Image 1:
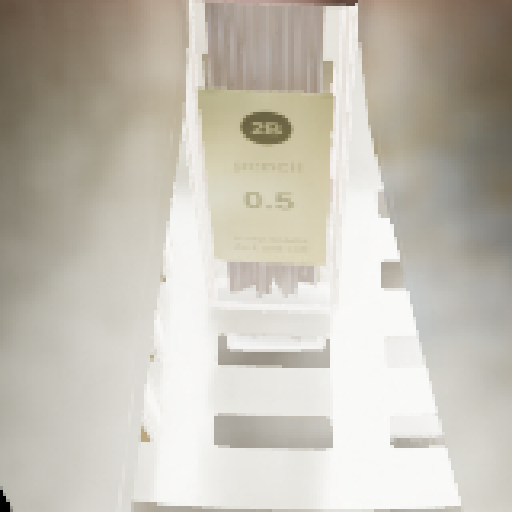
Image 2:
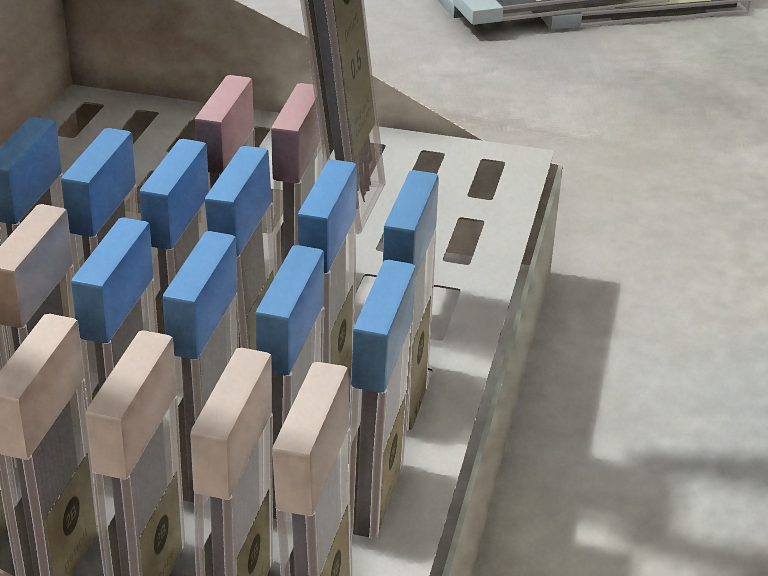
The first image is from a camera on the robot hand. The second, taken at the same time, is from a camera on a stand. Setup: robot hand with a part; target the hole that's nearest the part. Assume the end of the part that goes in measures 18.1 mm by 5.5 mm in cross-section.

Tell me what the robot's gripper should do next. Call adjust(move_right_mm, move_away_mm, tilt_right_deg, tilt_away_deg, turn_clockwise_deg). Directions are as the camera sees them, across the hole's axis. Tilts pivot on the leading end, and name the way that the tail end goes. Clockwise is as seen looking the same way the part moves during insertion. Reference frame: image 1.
adjust(-0.2, -1.7, 1, -7, -1)
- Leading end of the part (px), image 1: [273, 297]
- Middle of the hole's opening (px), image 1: [273, 351]
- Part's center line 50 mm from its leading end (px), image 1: [266, 73]
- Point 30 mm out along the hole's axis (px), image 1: [271, 283]
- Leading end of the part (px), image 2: [360, 209]
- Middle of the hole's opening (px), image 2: [367, 300]
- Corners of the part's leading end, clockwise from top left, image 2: [359, 184], [387, 185], [361, 236], [332, 234]
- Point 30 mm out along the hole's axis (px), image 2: [370, 166]
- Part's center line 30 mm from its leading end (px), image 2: [341, 61]
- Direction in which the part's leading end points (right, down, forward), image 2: [0.10, 0.82, 0.56]
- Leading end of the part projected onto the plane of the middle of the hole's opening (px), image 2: [358, 298]
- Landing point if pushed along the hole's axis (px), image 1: [274, 341]
